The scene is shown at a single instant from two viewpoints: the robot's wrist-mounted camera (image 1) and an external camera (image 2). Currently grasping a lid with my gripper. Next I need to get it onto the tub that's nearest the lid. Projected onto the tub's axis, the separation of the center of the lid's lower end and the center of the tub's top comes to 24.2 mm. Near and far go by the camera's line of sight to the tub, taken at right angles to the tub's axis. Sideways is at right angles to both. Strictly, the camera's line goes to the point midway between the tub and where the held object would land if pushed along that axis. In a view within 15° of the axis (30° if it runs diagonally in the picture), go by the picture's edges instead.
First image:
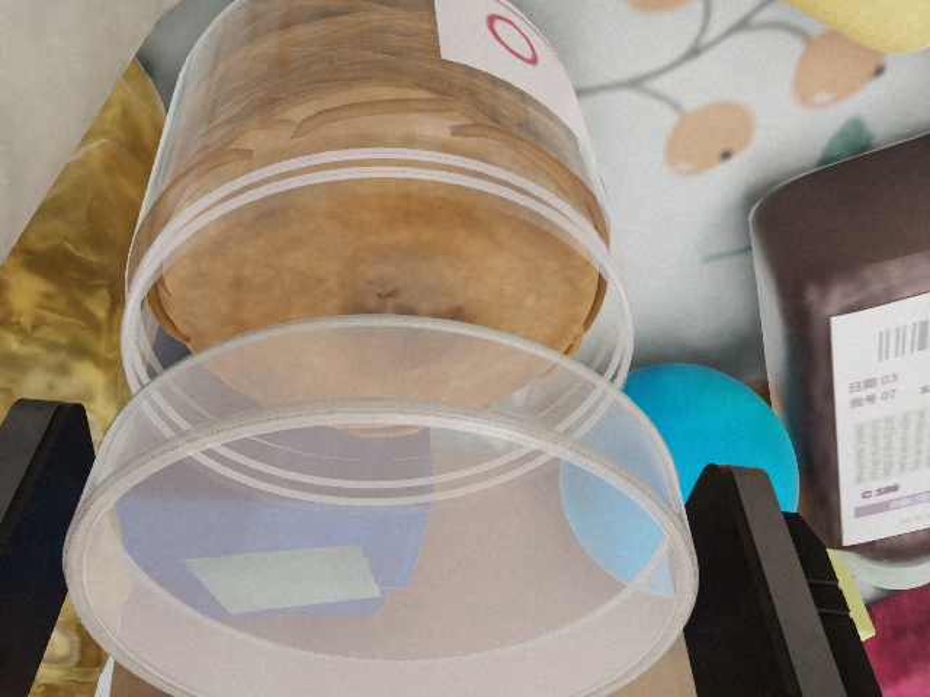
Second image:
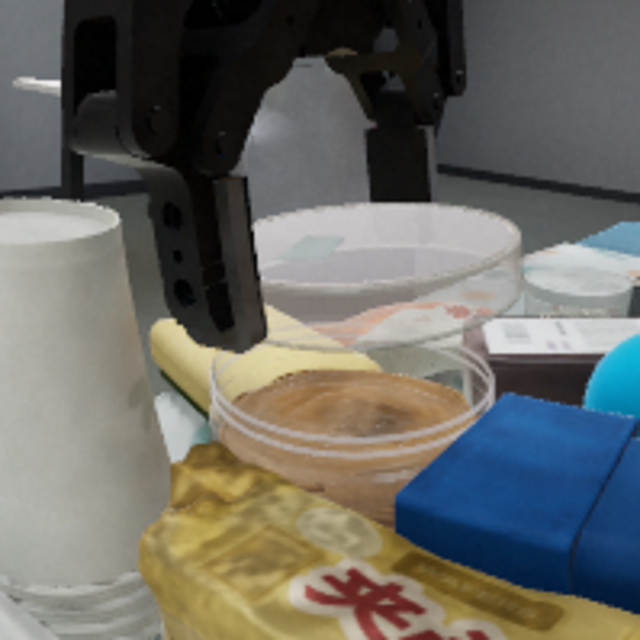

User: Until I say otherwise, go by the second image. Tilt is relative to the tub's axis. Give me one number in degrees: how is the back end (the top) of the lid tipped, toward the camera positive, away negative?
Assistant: +2°
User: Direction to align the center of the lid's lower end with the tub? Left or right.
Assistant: Left
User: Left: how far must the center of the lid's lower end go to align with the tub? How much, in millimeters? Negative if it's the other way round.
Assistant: +5.2
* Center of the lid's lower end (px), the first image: [391, 526]
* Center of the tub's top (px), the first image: [385, 375]
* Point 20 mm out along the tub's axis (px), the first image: [388, 481]
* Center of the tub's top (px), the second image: [351, 370]
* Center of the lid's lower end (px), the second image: [369, 289]
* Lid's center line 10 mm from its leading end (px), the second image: [365, 252]
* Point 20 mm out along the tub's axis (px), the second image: [350, 301]
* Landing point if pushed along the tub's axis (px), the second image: [370, 373]
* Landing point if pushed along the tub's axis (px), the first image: [387, 397]
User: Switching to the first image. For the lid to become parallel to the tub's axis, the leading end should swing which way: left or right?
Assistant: Left
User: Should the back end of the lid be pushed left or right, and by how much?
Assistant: Right, 4°
